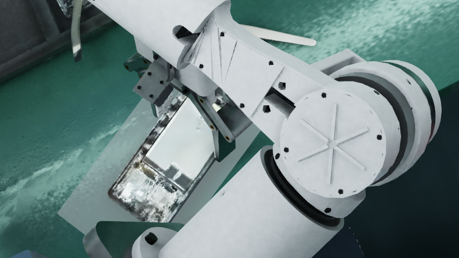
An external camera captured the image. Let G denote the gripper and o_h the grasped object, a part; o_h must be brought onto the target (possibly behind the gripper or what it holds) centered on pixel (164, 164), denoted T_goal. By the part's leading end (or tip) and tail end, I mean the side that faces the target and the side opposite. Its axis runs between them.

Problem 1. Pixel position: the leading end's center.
[180, 152]
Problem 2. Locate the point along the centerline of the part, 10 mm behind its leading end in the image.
[176, 149]
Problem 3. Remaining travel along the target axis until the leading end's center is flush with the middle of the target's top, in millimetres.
Can't tell exactly at this size: roughly 0 to 79 mm. A closer look would help.
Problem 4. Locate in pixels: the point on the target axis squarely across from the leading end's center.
[161, 162]
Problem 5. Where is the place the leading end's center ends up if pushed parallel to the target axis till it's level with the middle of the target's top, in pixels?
[182, 154]
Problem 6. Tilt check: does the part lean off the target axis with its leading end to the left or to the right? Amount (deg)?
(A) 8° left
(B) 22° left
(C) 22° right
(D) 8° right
D
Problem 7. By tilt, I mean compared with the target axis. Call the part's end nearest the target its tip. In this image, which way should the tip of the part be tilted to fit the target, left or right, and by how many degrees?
Left, 8 degrees
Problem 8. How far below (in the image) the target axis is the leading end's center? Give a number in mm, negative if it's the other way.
-8.7
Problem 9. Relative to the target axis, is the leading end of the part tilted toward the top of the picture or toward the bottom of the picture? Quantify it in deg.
6° down
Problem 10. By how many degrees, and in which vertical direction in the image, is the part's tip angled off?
6° down
